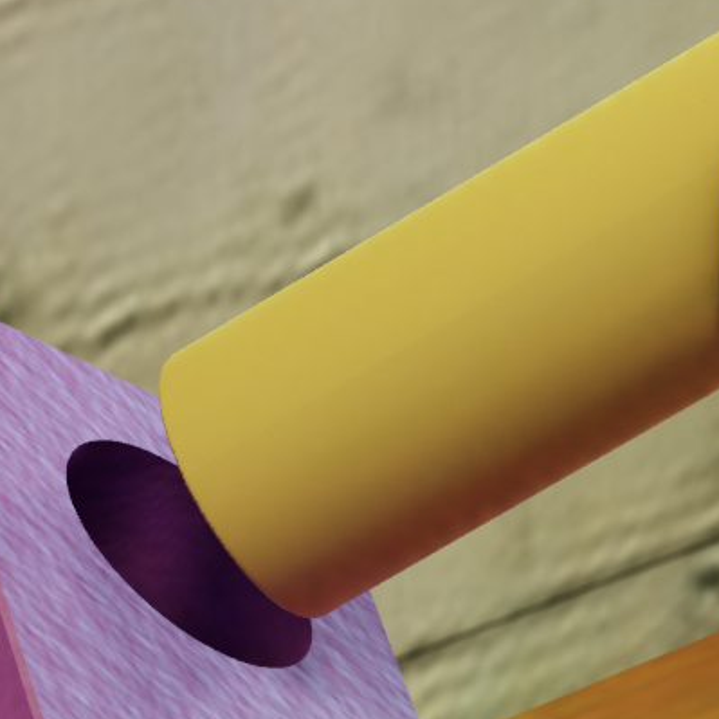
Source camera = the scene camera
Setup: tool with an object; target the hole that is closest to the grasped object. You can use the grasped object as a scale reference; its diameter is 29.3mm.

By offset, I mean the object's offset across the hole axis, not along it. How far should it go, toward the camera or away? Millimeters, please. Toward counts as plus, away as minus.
-2 mm

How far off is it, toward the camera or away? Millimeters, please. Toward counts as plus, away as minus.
+2 mm

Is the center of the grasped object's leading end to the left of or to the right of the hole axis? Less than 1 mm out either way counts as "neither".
neither

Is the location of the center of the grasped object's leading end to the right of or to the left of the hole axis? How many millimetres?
0 mm

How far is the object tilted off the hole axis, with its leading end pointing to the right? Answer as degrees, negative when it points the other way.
-17

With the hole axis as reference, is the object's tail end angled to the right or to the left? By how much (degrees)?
right, 17°
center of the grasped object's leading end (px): (243, 488)
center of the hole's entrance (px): (190, 553)
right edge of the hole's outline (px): (305, 656)
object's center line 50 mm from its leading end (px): (672, 238)
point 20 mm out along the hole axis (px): (316, 413)
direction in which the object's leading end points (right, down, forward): [-0.83, 0.48, 0.29]
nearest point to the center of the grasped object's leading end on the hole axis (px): (250, 485)
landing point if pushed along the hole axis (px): (183, 555)
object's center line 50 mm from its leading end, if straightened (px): (567, 127)
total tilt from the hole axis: 17°
